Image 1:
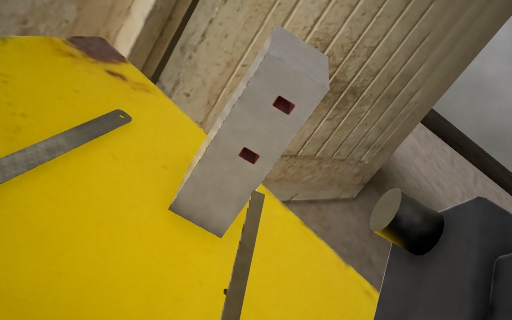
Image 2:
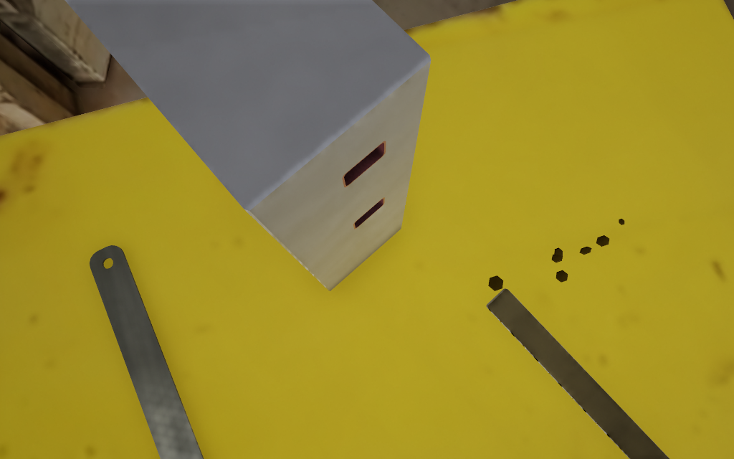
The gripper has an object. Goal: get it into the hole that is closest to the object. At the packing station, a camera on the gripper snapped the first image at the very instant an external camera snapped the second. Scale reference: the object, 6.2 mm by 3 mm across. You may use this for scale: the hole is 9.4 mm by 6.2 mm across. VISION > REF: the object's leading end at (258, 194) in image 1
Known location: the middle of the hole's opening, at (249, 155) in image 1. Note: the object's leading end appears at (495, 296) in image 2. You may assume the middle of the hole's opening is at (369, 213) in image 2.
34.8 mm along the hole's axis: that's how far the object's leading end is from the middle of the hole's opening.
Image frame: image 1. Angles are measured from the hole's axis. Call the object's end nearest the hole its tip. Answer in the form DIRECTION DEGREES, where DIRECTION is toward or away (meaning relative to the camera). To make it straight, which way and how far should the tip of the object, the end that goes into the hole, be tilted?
away 5
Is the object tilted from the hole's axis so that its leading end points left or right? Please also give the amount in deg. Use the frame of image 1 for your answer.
1 deg right
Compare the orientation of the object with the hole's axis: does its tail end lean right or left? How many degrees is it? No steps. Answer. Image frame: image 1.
1 deg left
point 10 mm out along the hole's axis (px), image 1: (246, 165)
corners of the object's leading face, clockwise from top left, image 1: (253, 189), (265, 194), (263, 198), (250, 193)
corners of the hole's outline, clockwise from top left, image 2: (354, 222), (383, 197), (383, 204), (355, 228)
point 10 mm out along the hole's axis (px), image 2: (396, 243)
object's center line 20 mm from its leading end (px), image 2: (558, 363)
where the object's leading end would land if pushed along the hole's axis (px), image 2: (393, 188)
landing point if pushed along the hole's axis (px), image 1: (265, 158)
